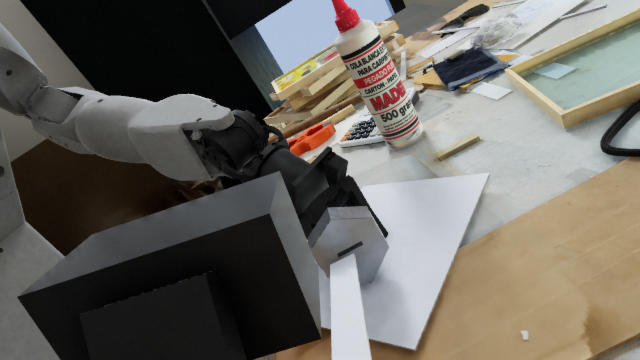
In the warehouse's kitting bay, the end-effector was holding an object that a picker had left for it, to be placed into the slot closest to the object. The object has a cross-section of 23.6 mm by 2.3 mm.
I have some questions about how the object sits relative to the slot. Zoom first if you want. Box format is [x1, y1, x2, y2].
[300, 240, 410, 350]
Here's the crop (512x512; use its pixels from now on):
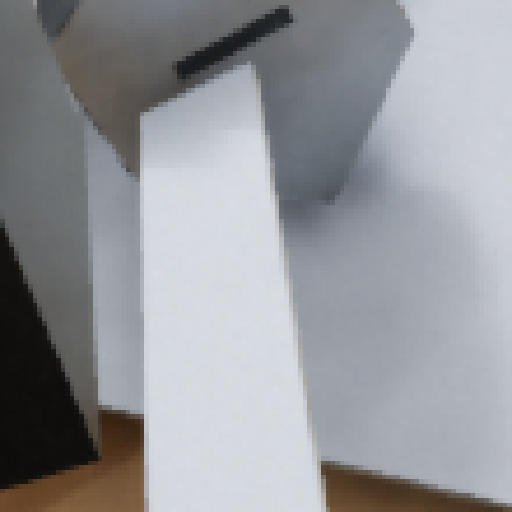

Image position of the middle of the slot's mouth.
(232, 43)

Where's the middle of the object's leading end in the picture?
(197, 93)

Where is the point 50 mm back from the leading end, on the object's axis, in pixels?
(210, 233)

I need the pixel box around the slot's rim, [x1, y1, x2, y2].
[169, 4, 294, 82]

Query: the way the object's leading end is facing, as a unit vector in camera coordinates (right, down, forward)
[0.02, -0.25, 0.97]

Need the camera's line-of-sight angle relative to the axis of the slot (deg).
35.4°

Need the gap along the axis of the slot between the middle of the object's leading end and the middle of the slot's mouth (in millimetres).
13 mm

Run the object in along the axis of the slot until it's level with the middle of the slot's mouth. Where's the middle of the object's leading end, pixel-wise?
(186, 54)

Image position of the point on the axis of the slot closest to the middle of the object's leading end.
(244, 82)

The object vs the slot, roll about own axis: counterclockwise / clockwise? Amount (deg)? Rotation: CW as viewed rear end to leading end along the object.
clockwise, 0.6°

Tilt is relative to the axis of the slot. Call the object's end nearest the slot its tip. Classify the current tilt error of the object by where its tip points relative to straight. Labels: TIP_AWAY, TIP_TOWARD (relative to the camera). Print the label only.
TIP_AWAY

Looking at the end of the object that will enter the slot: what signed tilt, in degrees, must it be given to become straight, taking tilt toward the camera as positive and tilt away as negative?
10.6°
